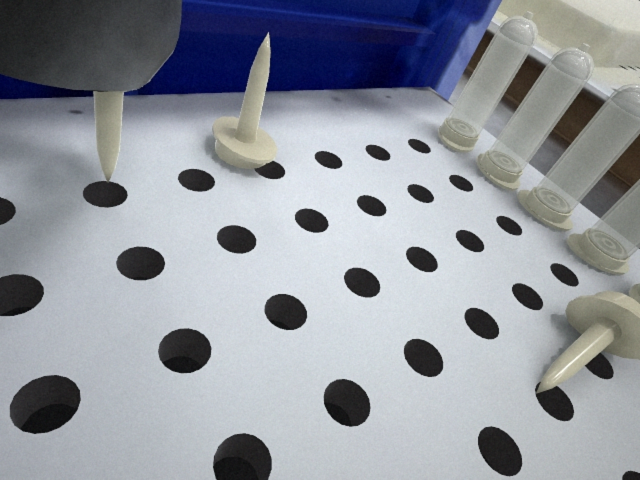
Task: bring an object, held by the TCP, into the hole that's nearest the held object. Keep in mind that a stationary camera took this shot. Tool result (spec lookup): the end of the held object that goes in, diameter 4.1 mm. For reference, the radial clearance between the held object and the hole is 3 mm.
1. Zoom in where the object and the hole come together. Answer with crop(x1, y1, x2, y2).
crop(0, 90, 160, 250)
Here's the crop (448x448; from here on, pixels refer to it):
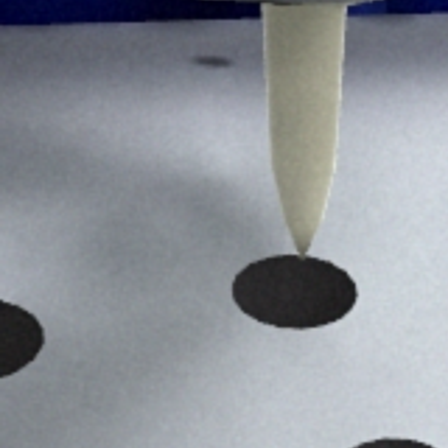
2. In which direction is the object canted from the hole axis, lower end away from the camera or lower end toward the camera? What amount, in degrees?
away, 1°
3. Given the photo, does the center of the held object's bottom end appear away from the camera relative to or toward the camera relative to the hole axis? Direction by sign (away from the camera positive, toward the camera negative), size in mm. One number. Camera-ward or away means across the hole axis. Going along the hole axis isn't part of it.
2.1
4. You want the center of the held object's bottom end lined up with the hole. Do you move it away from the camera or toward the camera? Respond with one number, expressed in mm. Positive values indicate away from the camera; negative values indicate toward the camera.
-2.1
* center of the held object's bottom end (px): (302, 261)
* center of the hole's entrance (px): (295, 291)
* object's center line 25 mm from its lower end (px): (304, 13)
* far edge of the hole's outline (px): (295, 254)
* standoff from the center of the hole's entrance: 1.7 mm
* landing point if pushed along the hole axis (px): (302, 276)
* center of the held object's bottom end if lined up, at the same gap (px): (295, 276)
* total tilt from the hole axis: 1°
